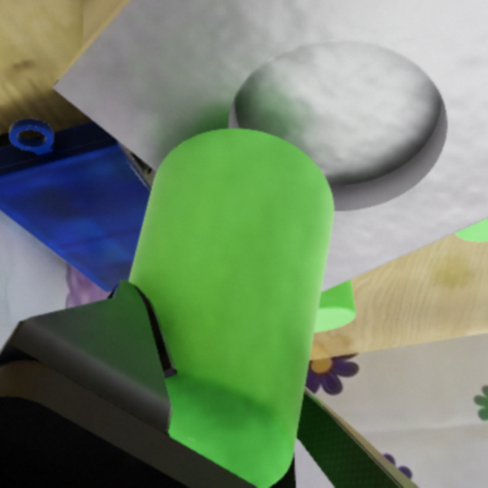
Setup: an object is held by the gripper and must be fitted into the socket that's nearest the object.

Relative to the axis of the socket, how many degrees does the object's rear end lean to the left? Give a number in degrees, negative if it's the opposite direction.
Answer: 0
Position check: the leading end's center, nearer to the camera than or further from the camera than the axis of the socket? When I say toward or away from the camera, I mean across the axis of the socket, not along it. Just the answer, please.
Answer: Further
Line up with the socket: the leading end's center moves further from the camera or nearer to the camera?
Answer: Nearer
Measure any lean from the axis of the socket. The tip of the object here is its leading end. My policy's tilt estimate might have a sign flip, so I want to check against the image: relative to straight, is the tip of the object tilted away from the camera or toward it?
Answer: The tip is tilted away from the camera.
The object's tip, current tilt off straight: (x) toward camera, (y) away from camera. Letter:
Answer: y
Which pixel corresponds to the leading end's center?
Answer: (239, 208)
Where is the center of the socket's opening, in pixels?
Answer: (332, 134)
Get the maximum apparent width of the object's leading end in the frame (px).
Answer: 183
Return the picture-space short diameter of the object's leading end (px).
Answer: 146
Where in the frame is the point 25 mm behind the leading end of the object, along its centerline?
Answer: (229, 257)
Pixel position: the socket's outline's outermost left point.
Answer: (228, 123)
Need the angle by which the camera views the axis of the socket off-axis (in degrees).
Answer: 36
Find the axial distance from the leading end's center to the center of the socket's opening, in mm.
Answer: 10
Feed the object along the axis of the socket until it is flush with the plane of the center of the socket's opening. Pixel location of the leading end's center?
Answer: (243, 189)
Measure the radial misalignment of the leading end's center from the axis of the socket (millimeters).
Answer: 38
